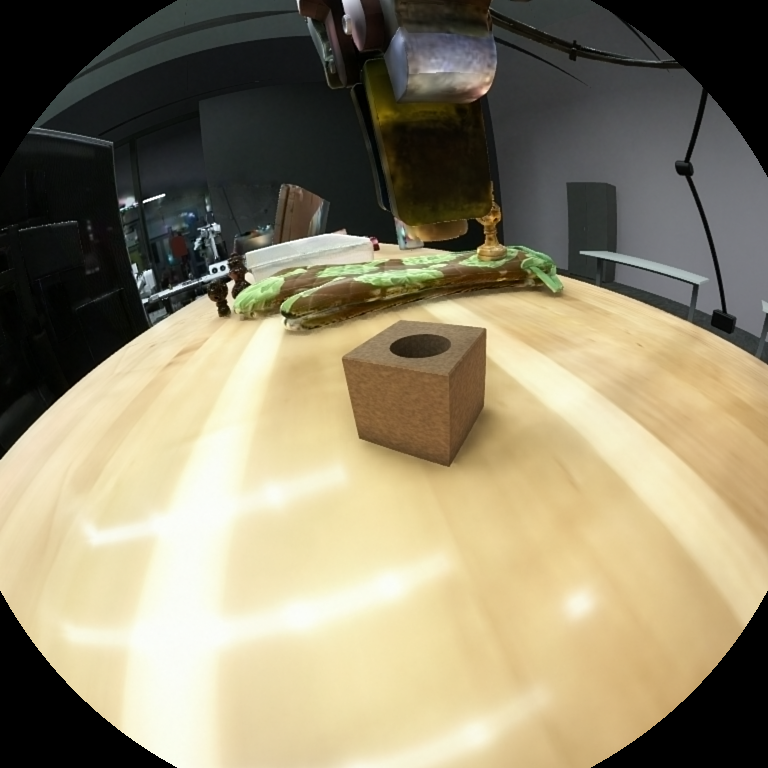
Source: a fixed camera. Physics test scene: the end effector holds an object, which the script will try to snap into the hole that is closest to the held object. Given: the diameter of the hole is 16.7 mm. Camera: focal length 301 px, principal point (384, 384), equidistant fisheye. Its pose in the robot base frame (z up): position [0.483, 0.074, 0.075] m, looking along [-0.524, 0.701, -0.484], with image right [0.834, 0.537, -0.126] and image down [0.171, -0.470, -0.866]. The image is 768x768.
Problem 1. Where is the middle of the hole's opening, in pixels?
(420, 345)

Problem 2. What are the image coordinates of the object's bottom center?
(438, 235)

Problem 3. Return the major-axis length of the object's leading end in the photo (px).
60 px

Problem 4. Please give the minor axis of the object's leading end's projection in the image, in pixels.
15 px

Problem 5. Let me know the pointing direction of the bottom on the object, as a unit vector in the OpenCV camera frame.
[0.20, 0.73, 0.66]

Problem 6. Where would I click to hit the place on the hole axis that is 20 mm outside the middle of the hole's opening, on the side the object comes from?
(413, 271)

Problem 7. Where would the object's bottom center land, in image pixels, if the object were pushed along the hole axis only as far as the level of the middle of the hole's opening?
(445, 337)

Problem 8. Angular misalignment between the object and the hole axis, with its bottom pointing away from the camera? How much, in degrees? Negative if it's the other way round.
13

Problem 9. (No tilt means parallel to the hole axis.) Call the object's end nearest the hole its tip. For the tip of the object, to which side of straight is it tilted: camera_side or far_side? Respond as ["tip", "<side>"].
["tip", "far_side"]

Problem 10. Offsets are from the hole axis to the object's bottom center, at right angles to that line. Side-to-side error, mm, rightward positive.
7 mm

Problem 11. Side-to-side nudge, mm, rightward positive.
-7 mm

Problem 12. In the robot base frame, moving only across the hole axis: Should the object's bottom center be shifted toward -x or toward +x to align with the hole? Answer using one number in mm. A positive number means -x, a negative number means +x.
5

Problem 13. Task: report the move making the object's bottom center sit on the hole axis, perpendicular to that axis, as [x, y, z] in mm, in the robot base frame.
[-4.5, -7.1, 0.0]

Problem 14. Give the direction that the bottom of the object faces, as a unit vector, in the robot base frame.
[-0.05, 0.23, -0.97]

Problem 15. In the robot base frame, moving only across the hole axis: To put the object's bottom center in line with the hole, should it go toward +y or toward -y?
-y

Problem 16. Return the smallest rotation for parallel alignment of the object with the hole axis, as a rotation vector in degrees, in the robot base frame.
[-13, -3, 0]

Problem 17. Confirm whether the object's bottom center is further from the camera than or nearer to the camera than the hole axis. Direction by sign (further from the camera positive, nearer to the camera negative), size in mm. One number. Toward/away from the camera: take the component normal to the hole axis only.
4

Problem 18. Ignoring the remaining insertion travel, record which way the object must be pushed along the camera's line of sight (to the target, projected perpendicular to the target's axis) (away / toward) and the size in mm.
Toward, 4 mm

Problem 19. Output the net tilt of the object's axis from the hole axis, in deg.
13°
